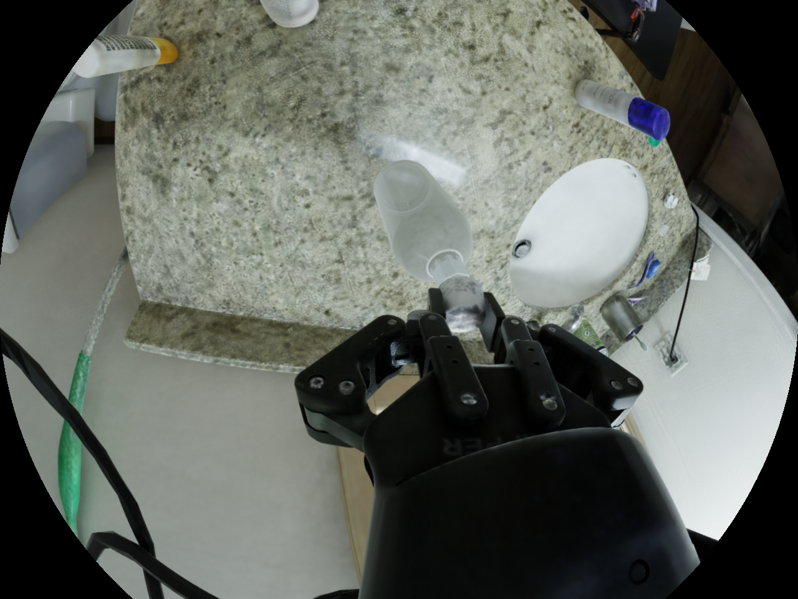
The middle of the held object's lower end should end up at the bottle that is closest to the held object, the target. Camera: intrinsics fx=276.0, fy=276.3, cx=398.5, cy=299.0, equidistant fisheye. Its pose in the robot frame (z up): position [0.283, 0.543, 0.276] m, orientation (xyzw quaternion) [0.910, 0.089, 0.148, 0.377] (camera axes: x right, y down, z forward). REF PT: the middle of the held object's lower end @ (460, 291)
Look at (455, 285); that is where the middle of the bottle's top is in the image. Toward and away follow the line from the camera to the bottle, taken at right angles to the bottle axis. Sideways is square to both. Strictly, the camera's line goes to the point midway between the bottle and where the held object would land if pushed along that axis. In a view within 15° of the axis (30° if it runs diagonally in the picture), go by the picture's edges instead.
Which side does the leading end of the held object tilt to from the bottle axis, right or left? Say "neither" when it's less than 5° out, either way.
Right
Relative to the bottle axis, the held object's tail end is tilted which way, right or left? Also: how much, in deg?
Left, 17°
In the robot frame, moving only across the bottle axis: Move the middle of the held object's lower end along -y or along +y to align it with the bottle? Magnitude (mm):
-y, 2.6 mm
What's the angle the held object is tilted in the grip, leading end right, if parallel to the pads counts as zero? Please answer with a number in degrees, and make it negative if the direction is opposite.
0
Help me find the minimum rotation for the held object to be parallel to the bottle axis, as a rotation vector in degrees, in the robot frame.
[-11, 13, 0]
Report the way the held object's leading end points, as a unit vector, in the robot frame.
[0.23, 0.18, -0.96]
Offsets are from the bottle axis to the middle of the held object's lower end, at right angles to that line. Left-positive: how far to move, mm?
1.0 mm
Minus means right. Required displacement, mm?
1.0 mm
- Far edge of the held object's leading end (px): (466, 304)
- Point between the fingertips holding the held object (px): (458, 303)
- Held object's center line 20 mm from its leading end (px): (462, 318)
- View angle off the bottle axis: 49°
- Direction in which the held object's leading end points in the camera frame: [0.07, -0.80, 0.60]
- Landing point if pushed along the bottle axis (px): (455, 282)
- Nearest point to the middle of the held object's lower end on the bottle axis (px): (459, 294)
